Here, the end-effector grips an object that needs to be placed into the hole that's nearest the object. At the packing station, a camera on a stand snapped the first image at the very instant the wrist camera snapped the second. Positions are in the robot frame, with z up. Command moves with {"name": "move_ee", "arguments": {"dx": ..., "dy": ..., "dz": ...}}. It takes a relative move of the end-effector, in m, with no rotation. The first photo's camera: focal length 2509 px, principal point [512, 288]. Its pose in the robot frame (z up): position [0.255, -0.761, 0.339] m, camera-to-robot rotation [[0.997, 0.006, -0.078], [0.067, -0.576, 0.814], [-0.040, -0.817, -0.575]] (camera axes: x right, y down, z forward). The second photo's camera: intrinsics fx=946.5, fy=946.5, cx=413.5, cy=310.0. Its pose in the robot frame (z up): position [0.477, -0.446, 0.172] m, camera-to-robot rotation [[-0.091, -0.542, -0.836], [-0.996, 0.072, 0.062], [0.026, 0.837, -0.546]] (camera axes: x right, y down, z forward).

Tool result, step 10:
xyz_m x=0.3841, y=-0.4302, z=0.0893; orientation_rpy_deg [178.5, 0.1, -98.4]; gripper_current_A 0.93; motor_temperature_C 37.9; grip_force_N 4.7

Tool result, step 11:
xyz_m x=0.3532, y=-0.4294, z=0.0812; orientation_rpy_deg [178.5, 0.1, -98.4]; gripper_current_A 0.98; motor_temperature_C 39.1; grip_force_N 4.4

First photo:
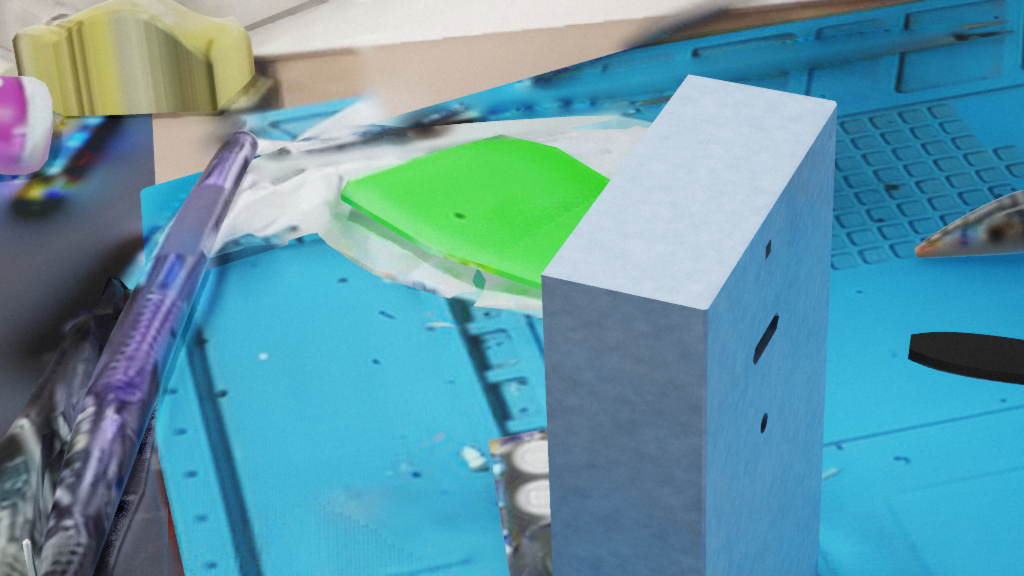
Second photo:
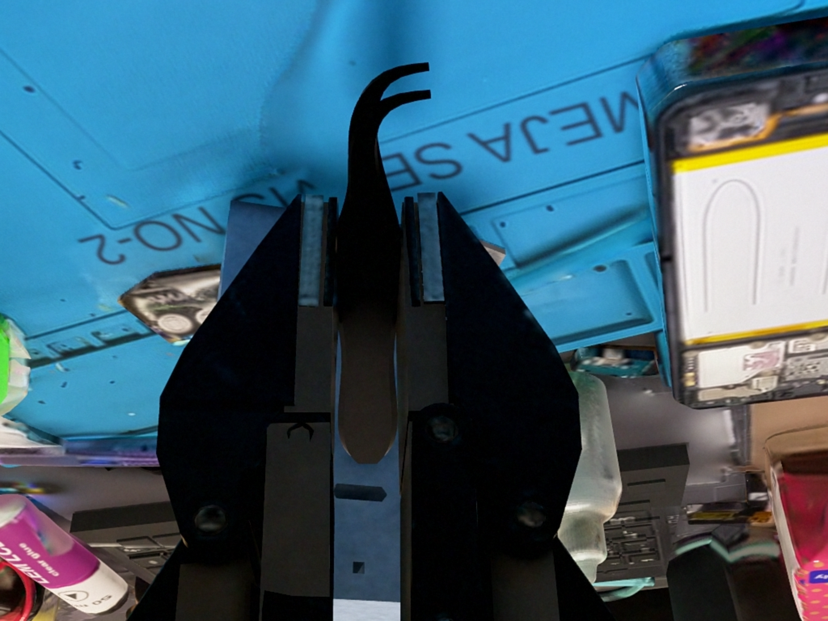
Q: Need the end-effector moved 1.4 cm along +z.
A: {"name": "move_ee", "arguments": {"dx": 0.0000, "dy": 0.0000, "dz": 0.0140}}

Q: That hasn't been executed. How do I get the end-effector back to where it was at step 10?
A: {"name": "move_ee", "arguments": {"dx": 0.0309, "dy": -0.0008, "dz": 0.0081}}

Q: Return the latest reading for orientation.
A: [178.5, 0.1, -98.4]

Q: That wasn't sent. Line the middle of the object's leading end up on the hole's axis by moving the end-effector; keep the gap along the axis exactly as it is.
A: {"name": "move_ee", "arguments": {"dx": -0.0011, "dy": -0.0030, "dz": -0.0023}}
